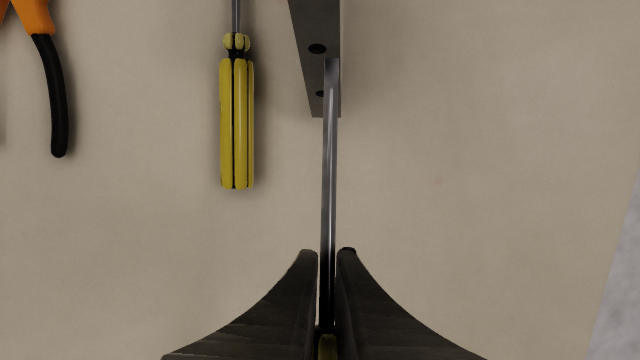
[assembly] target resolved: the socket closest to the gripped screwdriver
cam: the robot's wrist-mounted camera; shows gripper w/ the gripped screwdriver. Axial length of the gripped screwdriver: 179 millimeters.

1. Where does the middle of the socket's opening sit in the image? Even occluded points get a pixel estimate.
(317,49)
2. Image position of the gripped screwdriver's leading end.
(331,58)
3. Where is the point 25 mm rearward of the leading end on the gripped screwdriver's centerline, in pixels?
(330,129)
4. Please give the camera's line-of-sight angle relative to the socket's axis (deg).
58
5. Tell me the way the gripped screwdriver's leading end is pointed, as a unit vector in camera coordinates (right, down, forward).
[0.02, -0.99, 0.10]
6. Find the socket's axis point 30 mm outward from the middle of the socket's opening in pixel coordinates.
(313,128)
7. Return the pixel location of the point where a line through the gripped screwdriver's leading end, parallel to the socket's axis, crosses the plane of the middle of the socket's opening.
(332,46)
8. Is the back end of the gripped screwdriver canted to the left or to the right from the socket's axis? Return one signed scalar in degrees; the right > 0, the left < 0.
1
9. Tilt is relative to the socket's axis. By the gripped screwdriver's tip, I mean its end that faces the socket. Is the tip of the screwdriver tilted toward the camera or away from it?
toward
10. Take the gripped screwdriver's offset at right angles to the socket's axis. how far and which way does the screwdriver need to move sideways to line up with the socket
5.1 mm left
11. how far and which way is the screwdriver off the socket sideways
5.1 mm right
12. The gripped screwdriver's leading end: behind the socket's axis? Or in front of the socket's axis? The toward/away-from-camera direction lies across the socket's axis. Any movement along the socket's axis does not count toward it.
in front
